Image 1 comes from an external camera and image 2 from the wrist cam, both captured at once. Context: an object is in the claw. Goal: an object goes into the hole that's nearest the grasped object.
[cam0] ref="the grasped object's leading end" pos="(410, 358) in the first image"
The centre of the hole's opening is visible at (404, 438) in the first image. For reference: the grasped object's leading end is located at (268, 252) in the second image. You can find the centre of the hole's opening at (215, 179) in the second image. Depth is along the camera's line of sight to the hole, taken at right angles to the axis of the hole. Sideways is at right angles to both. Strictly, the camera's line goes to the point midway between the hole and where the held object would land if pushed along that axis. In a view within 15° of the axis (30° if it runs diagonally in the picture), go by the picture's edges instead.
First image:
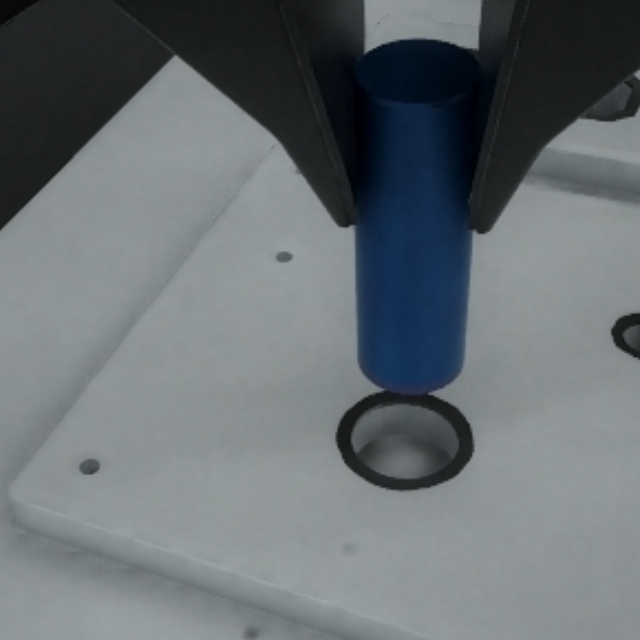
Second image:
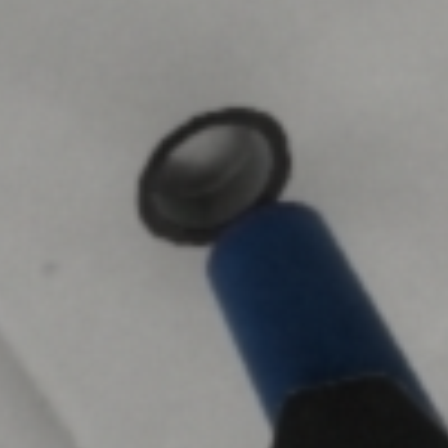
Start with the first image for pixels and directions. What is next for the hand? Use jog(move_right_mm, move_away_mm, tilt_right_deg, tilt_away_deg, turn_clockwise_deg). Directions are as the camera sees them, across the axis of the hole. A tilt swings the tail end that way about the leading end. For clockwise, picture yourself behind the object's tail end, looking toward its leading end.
jog(-0.4, -0.9, 1, 3, 0)
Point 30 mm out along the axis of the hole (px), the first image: (410, 293)
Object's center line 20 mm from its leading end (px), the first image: (412, 256)
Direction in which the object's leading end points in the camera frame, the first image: [0.08, 0.73, 0.68]
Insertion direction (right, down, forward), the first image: [0.06, 0.76, 0.64]
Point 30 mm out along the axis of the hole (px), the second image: (303, 329)
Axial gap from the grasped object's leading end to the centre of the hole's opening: 16.6 mm
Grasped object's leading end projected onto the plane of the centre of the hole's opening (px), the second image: (222, 176)
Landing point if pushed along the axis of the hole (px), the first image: (407, 434)
